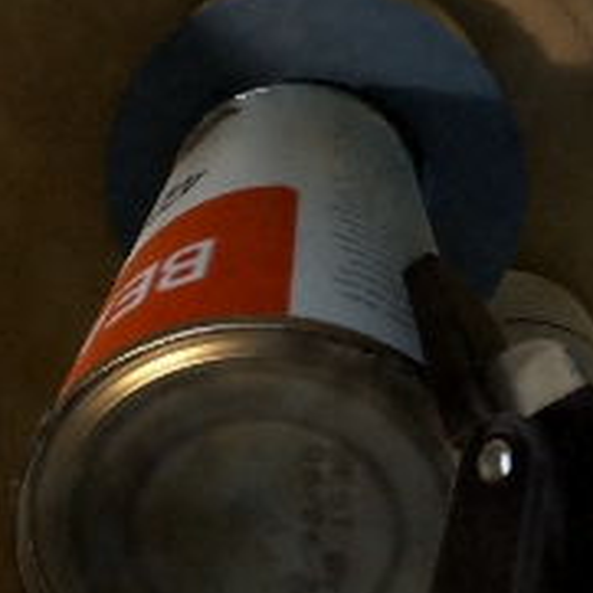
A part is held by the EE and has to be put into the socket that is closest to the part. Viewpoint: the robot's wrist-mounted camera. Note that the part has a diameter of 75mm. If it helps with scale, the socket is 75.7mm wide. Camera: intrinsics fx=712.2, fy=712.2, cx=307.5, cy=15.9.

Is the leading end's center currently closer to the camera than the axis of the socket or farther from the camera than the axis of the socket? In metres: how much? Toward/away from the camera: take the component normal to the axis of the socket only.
0.0012 m closer

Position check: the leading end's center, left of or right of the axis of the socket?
left

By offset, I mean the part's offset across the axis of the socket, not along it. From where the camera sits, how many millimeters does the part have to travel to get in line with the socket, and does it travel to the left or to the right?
4.5 mm, to the right

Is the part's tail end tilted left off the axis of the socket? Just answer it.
no

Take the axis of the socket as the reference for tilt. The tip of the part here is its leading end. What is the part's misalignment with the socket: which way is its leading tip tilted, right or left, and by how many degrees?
Left, 3 degrees
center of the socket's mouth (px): [310, 193]
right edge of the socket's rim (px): [430, 216]
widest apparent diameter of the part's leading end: 250 px
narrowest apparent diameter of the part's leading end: 230 px
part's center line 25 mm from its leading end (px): [290, 245]
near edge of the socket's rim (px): [331, 80]
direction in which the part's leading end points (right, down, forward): [0.02, -0.20, 0.98]
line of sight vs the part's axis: 27 deg
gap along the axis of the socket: 0.0096 m
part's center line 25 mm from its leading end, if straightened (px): [286, 245]
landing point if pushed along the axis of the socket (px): [297, 187]
